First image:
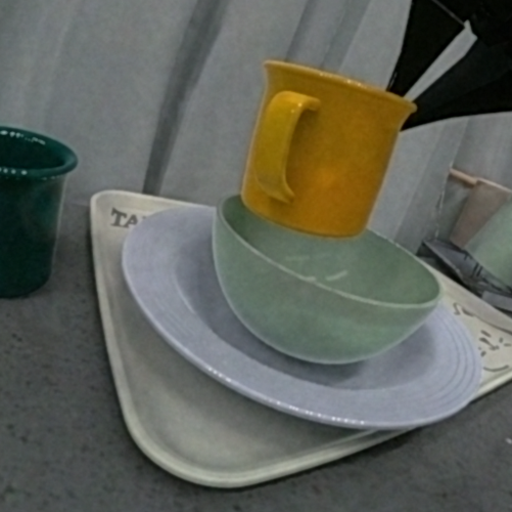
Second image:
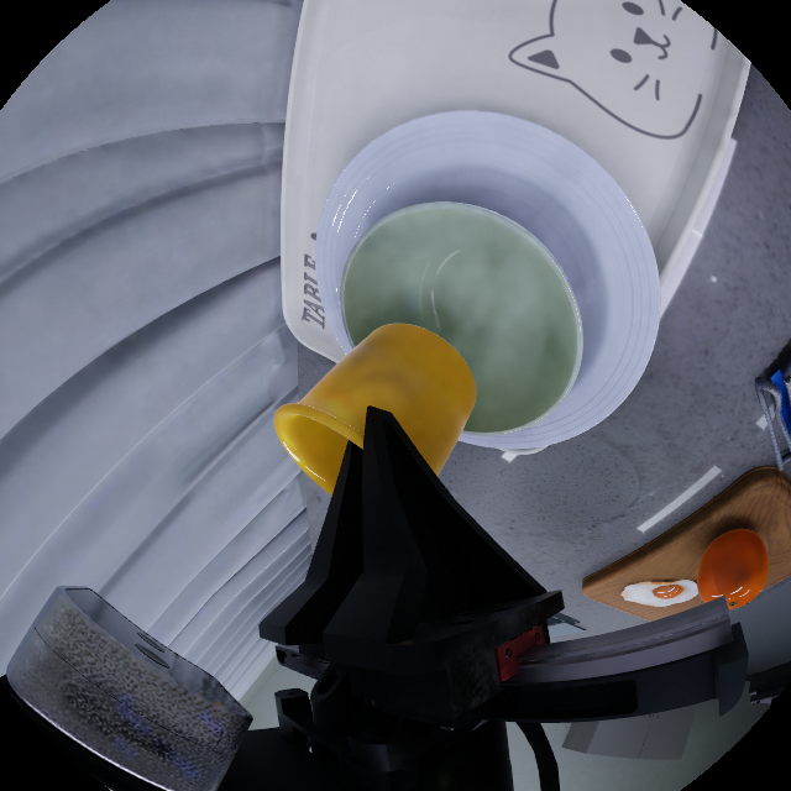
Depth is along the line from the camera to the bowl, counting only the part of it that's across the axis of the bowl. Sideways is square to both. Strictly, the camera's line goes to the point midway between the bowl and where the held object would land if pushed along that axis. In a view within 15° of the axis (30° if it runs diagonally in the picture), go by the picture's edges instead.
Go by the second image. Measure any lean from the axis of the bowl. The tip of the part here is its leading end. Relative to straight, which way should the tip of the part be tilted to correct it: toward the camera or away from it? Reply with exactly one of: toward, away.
away

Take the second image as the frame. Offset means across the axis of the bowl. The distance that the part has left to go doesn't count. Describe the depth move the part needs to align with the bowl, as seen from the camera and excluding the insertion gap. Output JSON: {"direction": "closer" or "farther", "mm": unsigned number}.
{"direction": "closer", "mm": 24}
